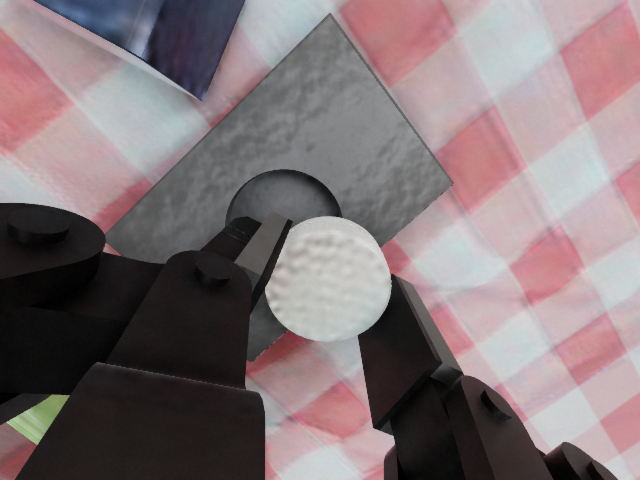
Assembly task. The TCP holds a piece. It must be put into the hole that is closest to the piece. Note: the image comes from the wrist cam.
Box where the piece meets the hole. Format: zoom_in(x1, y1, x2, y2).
zoom_in(210, 110, 490, 390)
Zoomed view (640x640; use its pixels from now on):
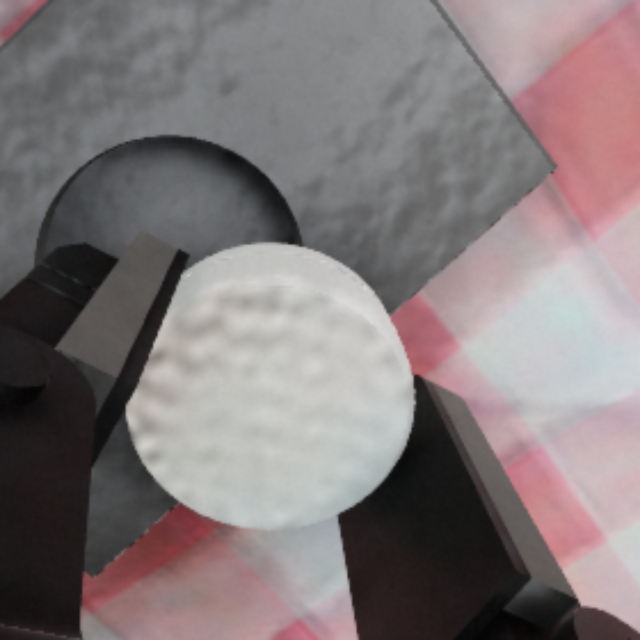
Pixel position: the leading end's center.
x=268, y=366
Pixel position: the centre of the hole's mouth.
x=172, y=273
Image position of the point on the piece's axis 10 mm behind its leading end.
x=269, y=401
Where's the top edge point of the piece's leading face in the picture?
x=269, y=242
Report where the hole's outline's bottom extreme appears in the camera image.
x=176, y=399
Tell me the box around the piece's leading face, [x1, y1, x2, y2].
[141, 242, 396, 473]
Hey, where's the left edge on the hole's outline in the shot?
x=34, y=276
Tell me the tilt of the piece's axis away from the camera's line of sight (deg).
26 deg
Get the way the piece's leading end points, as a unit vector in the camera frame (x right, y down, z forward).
[0.01, -0.34, 0.94]
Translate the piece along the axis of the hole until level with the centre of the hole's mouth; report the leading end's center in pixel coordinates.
x=259, y=344
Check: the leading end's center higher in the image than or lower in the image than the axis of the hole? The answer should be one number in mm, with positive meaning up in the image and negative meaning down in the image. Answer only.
-11.4
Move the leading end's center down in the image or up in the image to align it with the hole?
Up
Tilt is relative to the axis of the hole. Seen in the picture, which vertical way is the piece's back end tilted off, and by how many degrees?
Down, 7°
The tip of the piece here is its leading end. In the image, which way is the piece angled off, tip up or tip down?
Tip up
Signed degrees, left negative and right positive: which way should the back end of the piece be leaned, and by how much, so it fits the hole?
+7°
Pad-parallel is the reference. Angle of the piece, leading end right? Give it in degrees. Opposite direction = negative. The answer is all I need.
0
